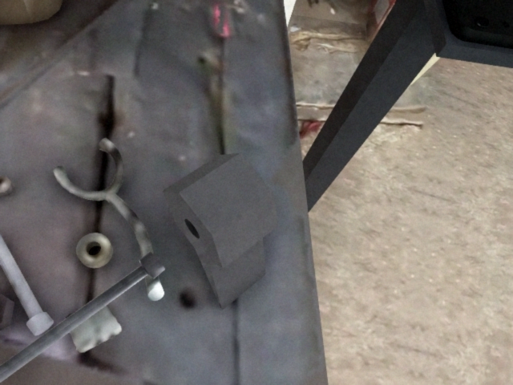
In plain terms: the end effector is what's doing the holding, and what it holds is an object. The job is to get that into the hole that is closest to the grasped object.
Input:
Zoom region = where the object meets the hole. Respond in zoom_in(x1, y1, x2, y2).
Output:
zoom_in(80, 180, 270, 370)
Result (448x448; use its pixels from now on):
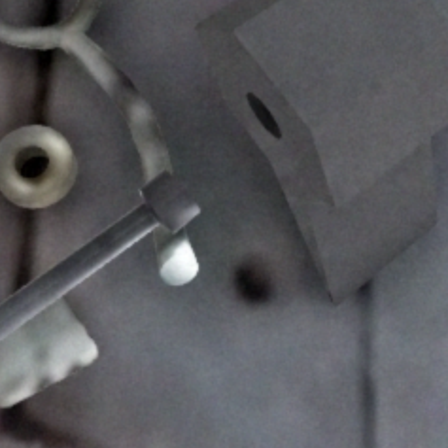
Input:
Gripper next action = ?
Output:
Swing the object's rear end 4.2 degrees nearer to the camera, pivoting on its leading end. Shift the object 2.0 mm toward the top of the picture and 7.3 mm further from the camera. Then guide it straight in.
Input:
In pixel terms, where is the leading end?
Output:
[183, 188]
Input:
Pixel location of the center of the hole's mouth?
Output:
[263, 115]
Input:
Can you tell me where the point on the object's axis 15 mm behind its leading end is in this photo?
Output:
[86, 260]
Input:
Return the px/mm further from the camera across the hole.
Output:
1.6
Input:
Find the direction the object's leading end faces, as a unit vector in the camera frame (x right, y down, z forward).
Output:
[0.76, -0.56, 0.33]
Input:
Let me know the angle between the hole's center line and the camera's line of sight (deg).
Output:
76.2
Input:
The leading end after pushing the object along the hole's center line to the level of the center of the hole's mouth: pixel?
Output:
[282, 119]
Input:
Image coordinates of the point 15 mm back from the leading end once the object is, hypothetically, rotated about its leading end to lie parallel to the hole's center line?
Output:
[85, 258]
